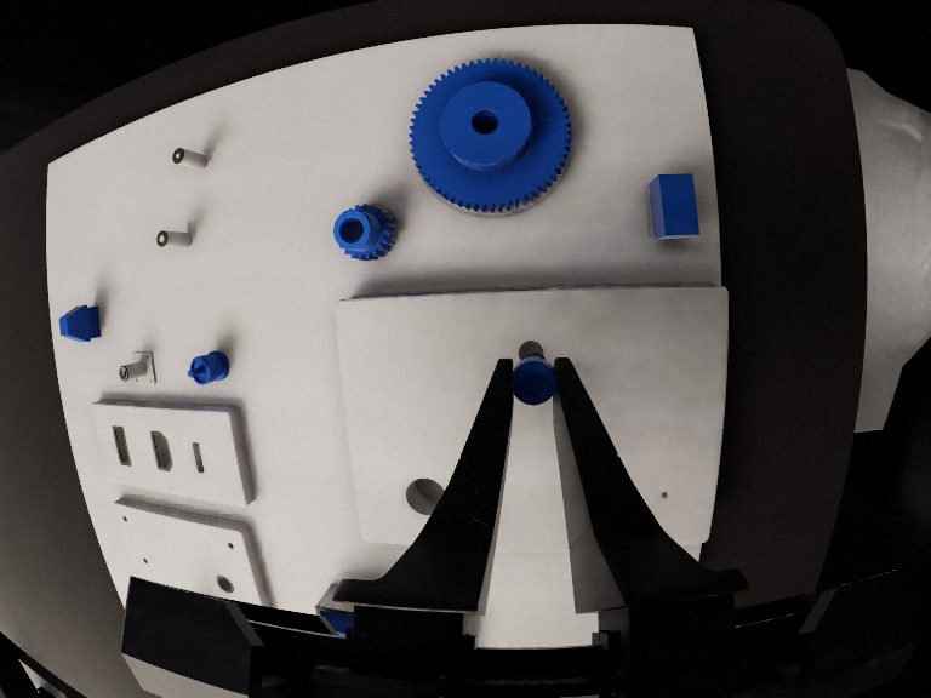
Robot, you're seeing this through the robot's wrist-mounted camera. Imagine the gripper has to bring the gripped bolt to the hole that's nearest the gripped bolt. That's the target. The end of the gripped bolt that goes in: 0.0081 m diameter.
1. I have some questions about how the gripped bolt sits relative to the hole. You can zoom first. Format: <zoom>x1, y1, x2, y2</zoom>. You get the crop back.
<zoom>470, 310, 600, 440</zoom>
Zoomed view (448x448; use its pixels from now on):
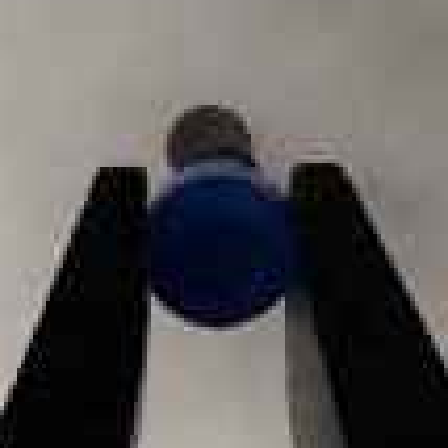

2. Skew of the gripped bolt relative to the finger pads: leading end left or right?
Right

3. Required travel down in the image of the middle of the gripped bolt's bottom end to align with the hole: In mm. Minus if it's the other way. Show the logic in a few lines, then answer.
Leading end at (224, 188), hole at (210, 147)
Gap along the axis ≈ 13.2 mm
Pushed straight in, it lands at (226, 165)
Its miss has a component of 17.5 px down in the image
Scale that way ≈ 9.4 px/mm
Offset = 17.5 / 9.4 = 1.9 mm
Final answer: -1.9

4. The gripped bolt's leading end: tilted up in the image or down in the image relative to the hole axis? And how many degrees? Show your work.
Leading end at (224, 188)
20 mm back along its center line: (220, 232)
If it were straight, that would be at (219, 231)
The difference has a component of 1.1 px down in the image
At about 11.46 px/mm, that's 1.1 / 11.46 = 0.1 mm
Its rear end leans asin(0.1 / 20) = 0° that way
Final answer: 0°
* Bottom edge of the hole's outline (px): (209, 189)
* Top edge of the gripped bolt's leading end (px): (225, 146)
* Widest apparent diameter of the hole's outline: 86 px
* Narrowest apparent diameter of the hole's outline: 84 px
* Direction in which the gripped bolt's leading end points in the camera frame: [0.16, -0.16, 0.97]
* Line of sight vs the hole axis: 9°
